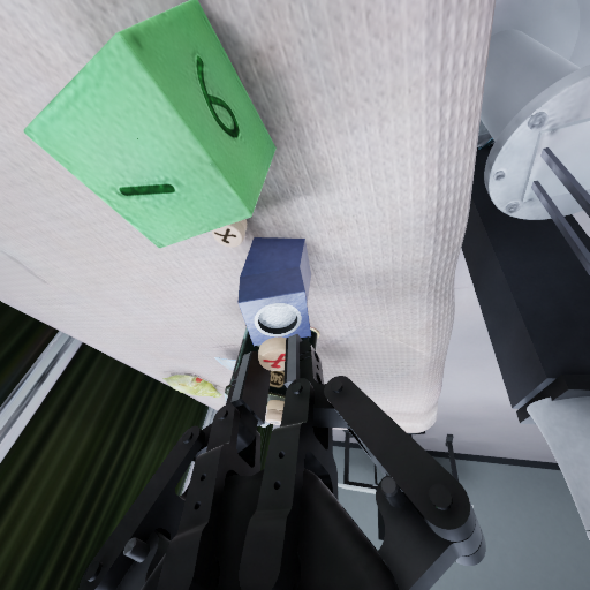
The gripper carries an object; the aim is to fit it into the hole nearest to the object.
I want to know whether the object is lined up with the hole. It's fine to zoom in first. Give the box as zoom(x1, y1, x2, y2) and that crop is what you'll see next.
zoom(230, 270, 350, 390)
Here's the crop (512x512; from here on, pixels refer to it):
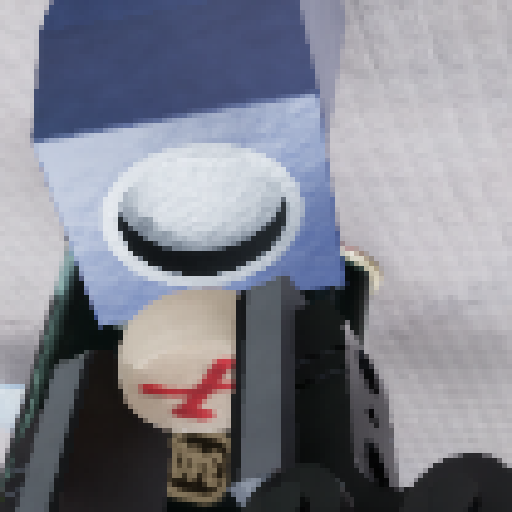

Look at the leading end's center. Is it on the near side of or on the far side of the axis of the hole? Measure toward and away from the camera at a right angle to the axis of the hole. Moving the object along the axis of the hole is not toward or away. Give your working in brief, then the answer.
Leading end at (202, 333), hole at (203, 218)
Gap along the axis ≈ 27.1 mm
Pushed straight in, it lands at (192, 204)
Its miss has a component of 14.7 px to the near side
Scale that way ≈ 4.25 px/mm
Offset = 14.7 / 4.25 = 3.5 mm
So: near side
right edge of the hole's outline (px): (287, 211)
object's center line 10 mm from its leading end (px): (206, 391)
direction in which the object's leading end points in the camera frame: [-0.11, -0.68, 0.73]
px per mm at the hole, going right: 6.0
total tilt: 3°
